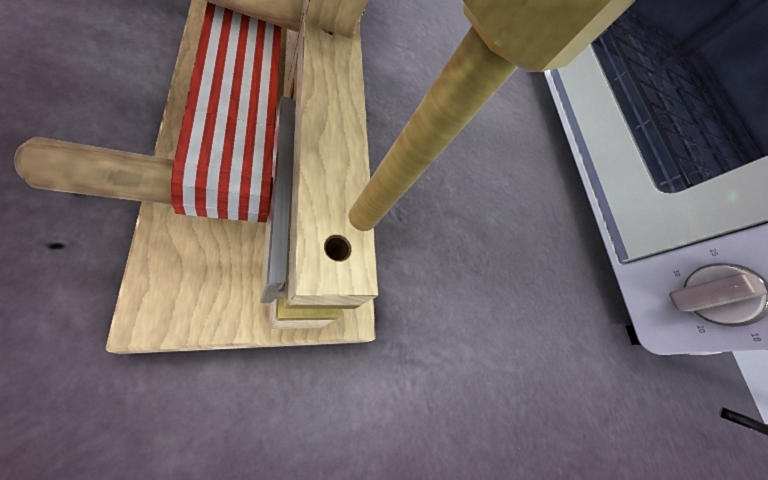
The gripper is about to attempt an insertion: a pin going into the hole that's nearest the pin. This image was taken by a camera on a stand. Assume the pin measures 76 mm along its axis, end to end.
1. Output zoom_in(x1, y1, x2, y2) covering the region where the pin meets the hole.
zoom_in(280, 120, 480, 320)
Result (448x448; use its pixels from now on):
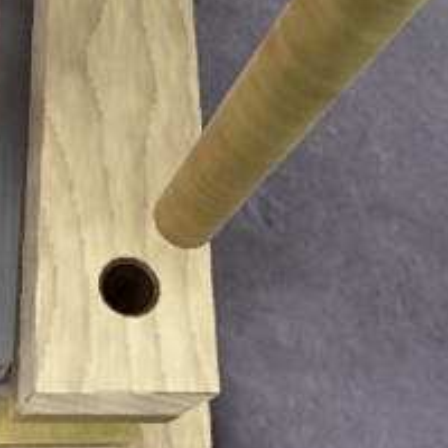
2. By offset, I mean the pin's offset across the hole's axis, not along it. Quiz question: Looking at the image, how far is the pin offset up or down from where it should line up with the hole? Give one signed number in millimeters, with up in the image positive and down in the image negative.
-2.3 mm
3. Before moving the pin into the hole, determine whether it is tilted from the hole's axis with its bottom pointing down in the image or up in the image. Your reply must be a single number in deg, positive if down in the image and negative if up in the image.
0
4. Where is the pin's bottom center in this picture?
(179, 225)
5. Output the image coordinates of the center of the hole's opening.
(130, 286)
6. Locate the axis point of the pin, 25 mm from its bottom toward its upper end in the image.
(311, 56)
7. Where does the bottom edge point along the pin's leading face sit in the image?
(178, 255)
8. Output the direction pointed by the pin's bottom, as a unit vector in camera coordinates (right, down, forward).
[-0.39, 0.37, 0.84]
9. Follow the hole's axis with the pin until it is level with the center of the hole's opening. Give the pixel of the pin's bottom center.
(117, 302)
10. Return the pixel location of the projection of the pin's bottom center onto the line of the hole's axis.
(195, 207)
